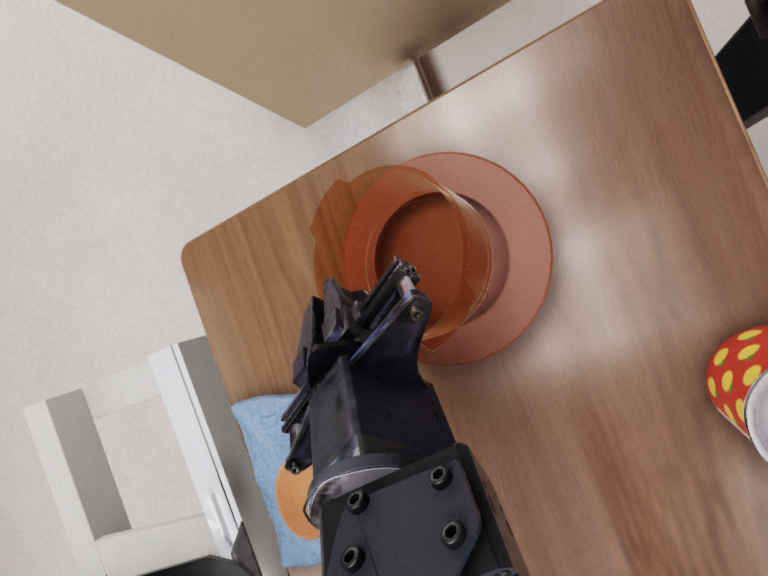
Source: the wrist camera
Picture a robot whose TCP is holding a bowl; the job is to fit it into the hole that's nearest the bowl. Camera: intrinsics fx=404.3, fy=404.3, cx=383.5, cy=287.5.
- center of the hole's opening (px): (437, 261)
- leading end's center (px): (422, 263)
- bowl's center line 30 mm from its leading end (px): (392, 259)
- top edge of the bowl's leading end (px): (426, 189)
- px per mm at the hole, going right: 1.6
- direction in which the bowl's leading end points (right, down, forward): [0.56, 0.01, 0.83]
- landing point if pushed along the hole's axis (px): (437, 261)
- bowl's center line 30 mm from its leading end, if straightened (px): (404, 264)

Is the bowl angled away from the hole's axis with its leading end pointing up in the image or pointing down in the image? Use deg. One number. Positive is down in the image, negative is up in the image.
5

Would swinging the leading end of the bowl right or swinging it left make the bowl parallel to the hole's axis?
left

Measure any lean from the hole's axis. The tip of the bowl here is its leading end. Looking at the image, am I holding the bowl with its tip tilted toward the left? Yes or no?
No
